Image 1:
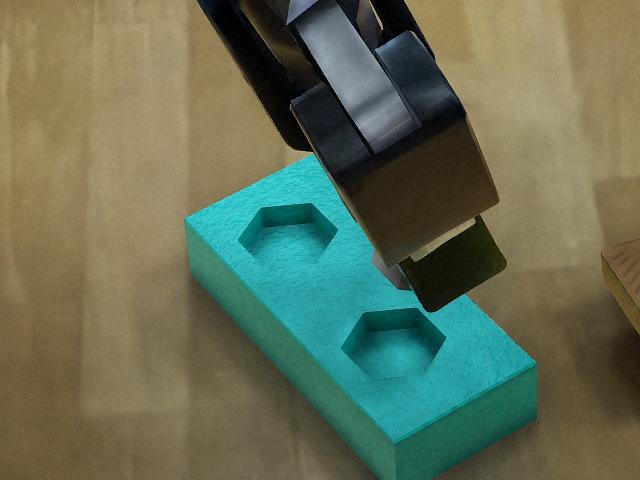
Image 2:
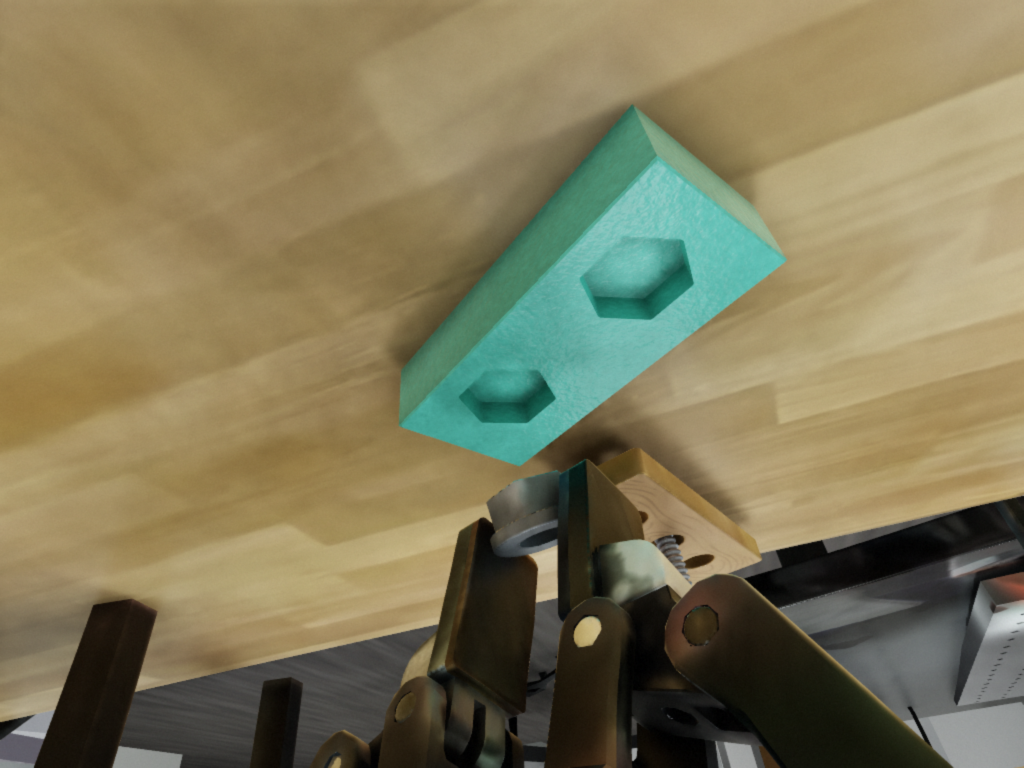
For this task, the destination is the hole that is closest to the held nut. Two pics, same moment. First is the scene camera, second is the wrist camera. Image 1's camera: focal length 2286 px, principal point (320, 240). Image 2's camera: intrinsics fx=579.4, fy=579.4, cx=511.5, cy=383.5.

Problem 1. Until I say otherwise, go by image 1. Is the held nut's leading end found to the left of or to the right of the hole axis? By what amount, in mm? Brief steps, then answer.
Leading end at (416, 268), hole at (393, 343)
Gap along the axis ≈ 23.9 mm
Pushed straight in, it lands at (419, 339)
Its miss has a component of 26.2 px to the right
Scale that way ≈ 4.25 px/mm
Offset = 26.2 / 4.25 = 6.2 mm
So: Right, 6.2 mm
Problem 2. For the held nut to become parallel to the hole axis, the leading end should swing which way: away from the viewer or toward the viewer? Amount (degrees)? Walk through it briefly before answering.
Leading end at (416, 268)
10 mm back along its center line: (424, 233)
If it were straight, that would be at (414, 237)
The difference has a component of 4.6 px away from the viewer
At about 3.12 px/mm, that's 4.6 / 3.12 = 1.5 mm
Its tail end leans asin(1.5 / 10) = 9° that way, so its leading end points toward the viewer
So: Away, 9°
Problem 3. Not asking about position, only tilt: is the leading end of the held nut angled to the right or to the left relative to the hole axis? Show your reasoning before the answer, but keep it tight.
Leading end at (416, 268)
10 mm back along its center line: (424, 233)
If it were straight, that would be at (414, 237)
The difference has a component of 10.2 px to the right
At about 4.44 px/mm, that's 10.2 / 4.44 = 2.3 mm
Its tail end leans asin(2.3 / 10) = 13° that way, so its leading end points to the left
So: Left
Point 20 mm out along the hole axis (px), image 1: (390, 284)
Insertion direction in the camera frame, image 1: [0.06, 0.71, 0.70]
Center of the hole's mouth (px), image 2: (507, 397)
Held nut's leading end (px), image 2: (528, 490)
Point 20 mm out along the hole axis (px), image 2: (515, 464)
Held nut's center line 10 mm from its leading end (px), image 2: (542, 530)
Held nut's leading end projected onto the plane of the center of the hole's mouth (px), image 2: (519, 410)
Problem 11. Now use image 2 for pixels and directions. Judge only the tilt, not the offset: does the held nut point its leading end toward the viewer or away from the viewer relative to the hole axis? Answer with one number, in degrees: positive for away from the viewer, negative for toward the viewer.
-11
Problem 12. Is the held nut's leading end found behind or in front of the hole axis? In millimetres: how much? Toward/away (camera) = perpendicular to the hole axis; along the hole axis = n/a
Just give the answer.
Behind, 5.7 mm
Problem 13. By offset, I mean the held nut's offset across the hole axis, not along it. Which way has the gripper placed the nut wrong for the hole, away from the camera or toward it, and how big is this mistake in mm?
Away from the camera, 5.7 mm.
